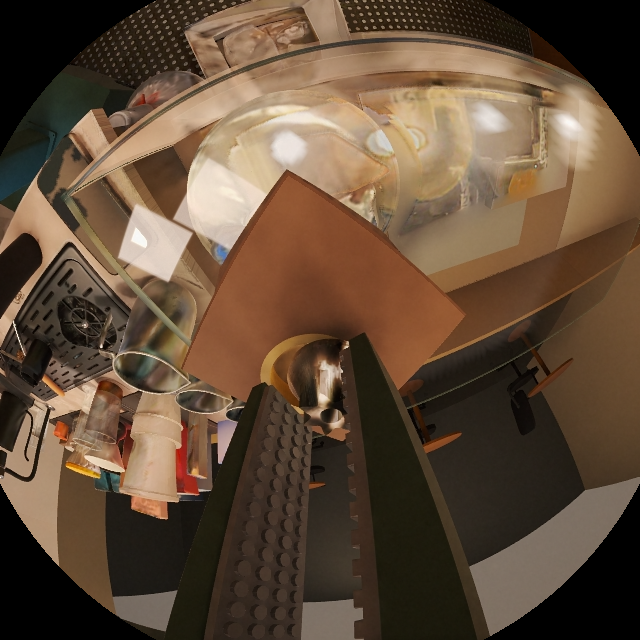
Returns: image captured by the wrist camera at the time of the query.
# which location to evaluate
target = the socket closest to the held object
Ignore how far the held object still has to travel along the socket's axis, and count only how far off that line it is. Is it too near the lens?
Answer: Yes

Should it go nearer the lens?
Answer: No

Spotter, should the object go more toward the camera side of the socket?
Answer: No

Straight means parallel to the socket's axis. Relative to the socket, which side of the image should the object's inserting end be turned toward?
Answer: Left

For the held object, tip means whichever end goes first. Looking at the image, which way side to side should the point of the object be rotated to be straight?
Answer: Left

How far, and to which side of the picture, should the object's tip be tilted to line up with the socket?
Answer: 5° to the left

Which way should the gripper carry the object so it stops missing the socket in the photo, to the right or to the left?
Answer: It should carry it to the left.

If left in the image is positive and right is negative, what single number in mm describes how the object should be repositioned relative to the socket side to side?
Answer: +6.0 mm
